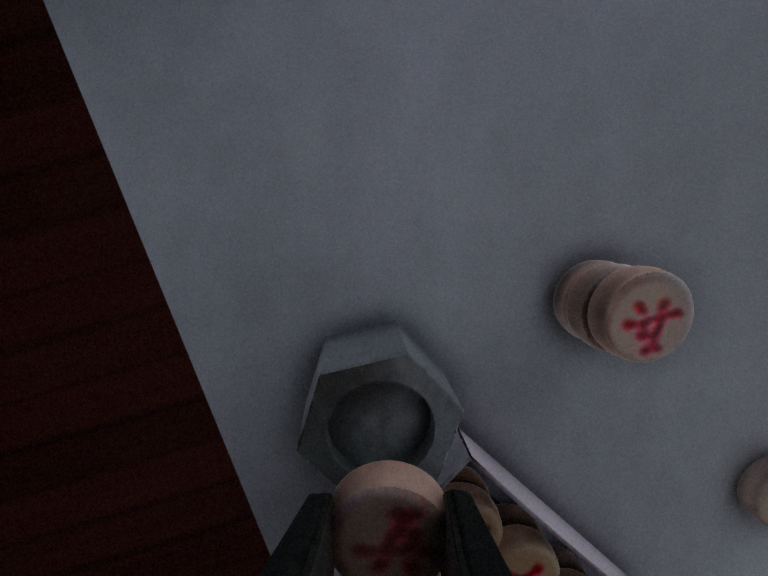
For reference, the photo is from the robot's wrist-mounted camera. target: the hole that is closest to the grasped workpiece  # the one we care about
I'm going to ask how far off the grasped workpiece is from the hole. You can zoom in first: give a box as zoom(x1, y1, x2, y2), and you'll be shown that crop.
zoom(220, 266, 530, 576)
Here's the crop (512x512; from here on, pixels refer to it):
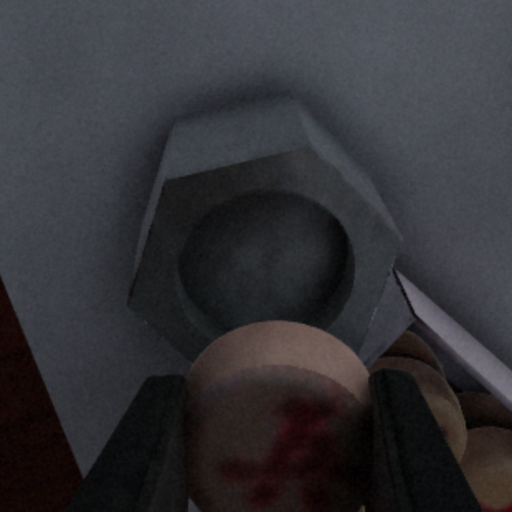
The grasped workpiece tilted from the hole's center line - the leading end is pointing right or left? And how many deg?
right, 6°
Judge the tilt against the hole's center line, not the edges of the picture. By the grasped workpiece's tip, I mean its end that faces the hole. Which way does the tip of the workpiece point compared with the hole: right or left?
Right
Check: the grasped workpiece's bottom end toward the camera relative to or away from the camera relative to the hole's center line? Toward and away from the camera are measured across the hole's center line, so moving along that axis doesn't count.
away
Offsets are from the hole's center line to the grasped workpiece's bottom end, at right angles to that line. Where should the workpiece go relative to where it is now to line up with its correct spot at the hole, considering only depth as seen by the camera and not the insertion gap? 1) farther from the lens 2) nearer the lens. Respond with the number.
2
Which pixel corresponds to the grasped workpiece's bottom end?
(278, 401)
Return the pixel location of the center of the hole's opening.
(265, 273)
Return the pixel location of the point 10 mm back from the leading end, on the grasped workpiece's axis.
(277, 460)
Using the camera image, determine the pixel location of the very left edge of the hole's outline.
(175, 288)
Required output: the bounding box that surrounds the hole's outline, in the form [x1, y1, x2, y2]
[174, 189, 355, 353]
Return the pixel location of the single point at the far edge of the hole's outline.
(276, 352)
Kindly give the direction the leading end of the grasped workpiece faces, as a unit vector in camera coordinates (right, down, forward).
[0.03, -0.20, 0.98]
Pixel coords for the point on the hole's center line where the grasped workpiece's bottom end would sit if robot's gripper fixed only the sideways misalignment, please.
(278, 361)
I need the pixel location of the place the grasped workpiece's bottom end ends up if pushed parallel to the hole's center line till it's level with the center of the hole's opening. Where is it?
(266, 307)
